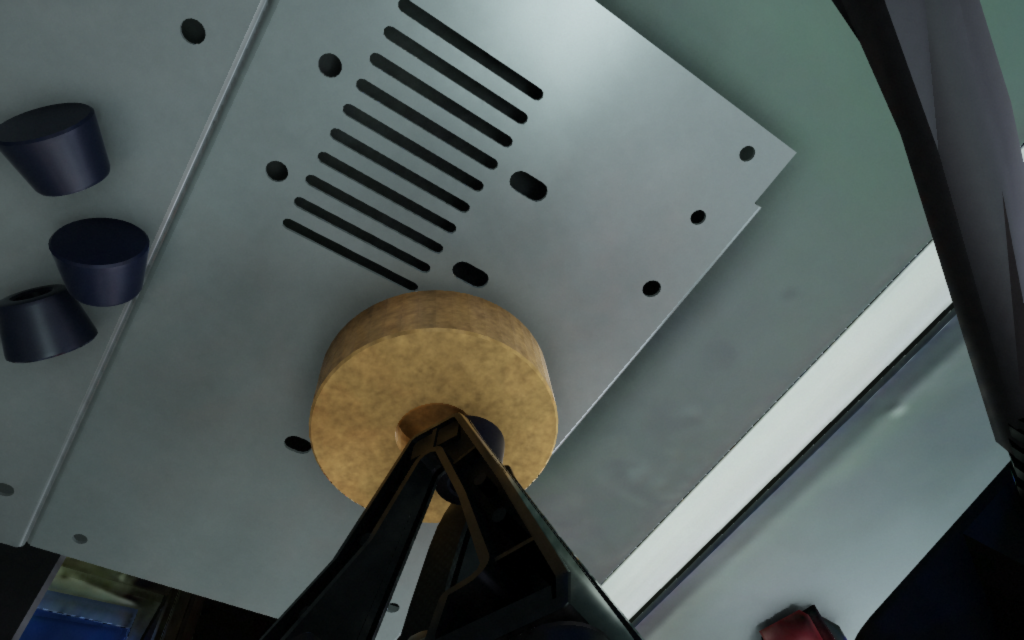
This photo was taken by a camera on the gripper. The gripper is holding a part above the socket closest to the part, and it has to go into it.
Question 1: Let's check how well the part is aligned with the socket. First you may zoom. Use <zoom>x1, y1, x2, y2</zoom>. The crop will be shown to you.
<zoom>360, 290, 620, 550</zoom>
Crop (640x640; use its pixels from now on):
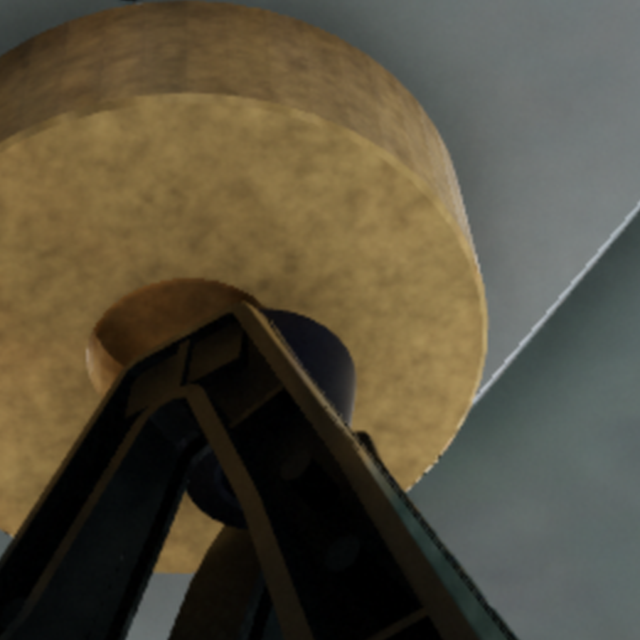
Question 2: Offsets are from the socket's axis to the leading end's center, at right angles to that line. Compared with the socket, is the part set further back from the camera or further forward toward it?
Further forward
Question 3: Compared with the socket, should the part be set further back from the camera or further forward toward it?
Further back
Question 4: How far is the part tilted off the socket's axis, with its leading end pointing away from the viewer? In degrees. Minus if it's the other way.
-1
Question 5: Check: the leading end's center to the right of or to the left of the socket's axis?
Right
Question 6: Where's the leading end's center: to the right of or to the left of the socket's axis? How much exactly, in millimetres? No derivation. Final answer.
Right, 6.9 mm
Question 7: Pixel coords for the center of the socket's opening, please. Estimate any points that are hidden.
[187, 358]
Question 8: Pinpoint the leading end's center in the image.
[259, 381]
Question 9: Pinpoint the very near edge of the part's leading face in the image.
[258, 305]
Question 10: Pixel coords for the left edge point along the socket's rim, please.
[86, 362]
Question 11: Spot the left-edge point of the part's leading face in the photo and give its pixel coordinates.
[162, 384]
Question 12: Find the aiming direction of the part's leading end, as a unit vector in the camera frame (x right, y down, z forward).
[-0.08, -0.52, 0.85]
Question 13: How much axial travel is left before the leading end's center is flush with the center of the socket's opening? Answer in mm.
7.1 mm
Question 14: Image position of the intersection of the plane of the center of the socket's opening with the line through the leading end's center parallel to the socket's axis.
[256, 333]
